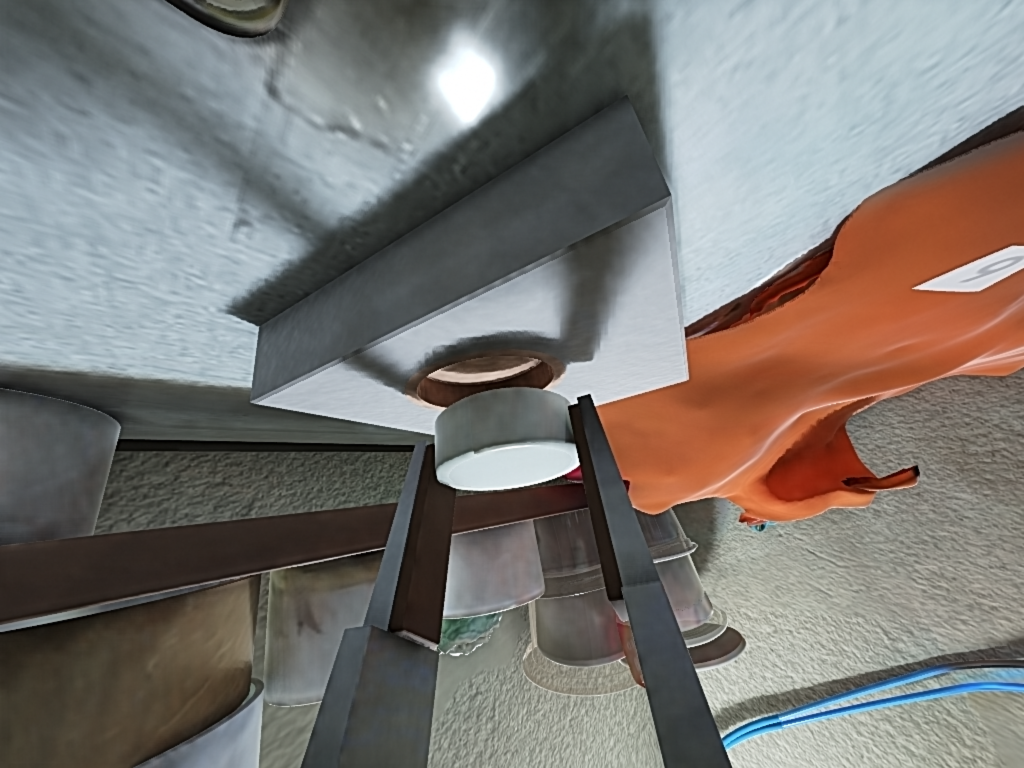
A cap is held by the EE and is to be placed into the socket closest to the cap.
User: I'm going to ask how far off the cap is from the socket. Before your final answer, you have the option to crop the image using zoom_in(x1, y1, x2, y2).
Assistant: zoom_in(330, 270, 630, 570)
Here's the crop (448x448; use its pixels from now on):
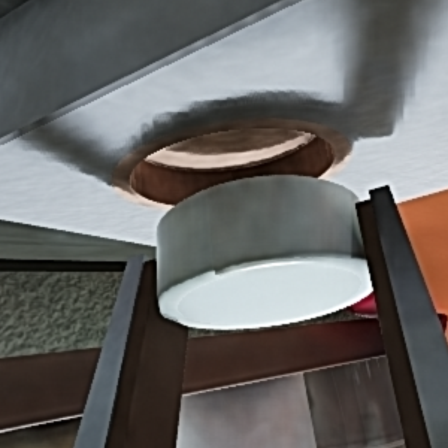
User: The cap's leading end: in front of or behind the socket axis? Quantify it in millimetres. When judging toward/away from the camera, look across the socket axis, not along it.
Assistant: 0.1 mm in front
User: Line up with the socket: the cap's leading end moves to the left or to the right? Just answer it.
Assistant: Left
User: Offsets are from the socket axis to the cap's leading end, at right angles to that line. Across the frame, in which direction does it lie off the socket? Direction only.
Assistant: right
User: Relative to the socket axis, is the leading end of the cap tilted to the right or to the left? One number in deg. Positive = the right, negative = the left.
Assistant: 1
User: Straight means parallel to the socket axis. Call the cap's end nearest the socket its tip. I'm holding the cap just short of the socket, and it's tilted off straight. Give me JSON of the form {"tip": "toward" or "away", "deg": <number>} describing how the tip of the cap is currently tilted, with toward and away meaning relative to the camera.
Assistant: {"tip": "away", "deg": 9}
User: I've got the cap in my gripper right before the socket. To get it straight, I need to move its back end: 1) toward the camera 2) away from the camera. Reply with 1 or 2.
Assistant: 2
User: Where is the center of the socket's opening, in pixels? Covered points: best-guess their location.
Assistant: [234, 174]
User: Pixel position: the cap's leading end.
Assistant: [260, 223]
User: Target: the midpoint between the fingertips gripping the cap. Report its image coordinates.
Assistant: [266, 253]
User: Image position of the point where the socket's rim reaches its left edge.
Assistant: [132, 189]
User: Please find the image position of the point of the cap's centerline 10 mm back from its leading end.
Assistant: [266, 270]
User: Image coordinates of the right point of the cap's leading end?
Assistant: [360, 210]
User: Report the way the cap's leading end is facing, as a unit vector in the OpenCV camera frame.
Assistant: [-0.13, -0.86, 0.50]
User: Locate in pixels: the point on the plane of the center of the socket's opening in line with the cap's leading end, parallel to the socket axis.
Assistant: [252, 171]
